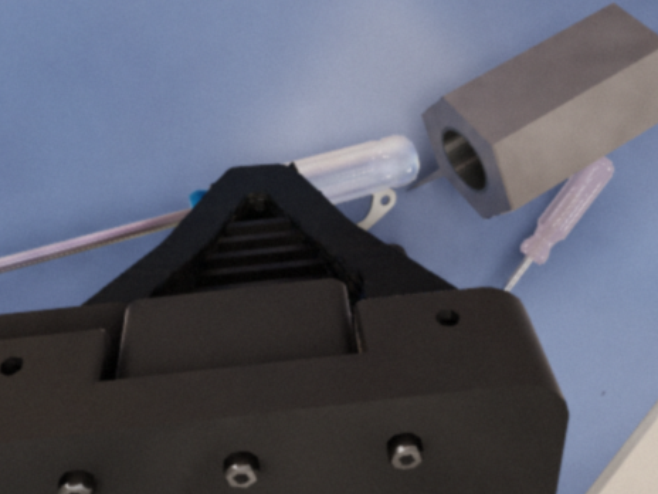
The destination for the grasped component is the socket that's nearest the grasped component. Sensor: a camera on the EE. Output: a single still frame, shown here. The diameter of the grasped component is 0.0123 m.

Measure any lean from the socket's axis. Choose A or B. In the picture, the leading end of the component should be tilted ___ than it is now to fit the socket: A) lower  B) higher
B
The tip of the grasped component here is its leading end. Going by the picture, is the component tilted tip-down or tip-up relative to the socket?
tip-down
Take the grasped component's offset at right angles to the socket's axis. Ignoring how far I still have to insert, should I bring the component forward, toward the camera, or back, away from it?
I should bring it back.
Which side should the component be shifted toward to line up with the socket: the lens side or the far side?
the far side
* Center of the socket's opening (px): (463,160)
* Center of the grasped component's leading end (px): (414,156)
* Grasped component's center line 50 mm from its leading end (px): (216,208)
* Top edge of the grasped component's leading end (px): (408,136)
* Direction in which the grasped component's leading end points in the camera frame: [0.95, -0.23, 0.22]
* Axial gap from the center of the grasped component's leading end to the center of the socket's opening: 12.8 mm
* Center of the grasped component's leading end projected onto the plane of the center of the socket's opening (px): (456,132)
